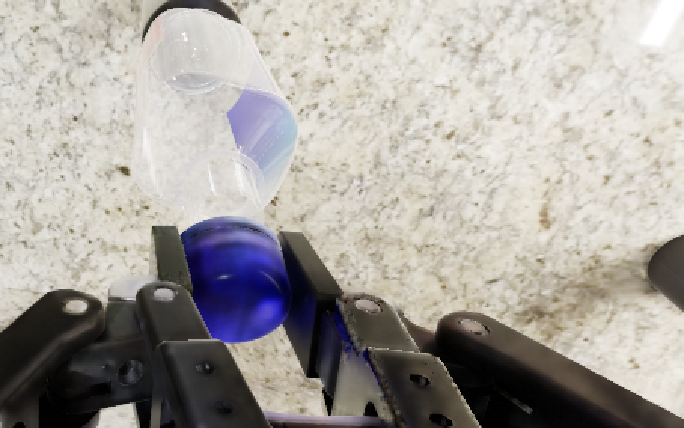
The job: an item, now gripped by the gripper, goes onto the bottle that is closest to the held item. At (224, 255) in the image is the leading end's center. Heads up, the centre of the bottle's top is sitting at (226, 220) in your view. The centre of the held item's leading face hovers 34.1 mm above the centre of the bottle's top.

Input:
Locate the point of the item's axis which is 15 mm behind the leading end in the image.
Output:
(232, 297)
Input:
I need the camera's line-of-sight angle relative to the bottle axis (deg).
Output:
35
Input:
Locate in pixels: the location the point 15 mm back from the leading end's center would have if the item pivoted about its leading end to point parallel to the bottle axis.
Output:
(231, 291)
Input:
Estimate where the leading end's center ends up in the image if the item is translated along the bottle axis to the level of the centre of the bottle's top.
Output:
(213, 191)
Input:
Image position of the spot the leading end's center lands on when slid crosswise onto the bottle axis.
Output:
(240, 287)
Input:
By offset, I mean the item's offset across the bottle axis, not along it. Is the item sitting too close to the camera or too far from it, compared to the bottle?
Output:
Too close
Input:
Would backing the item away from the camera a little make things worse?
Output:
No
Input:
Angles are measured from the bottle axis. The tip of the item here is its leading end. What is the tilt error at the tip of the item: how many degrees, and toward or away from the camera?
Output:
9° toward the camera
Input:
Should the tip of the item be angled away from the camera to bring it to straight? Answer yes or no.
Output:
yes
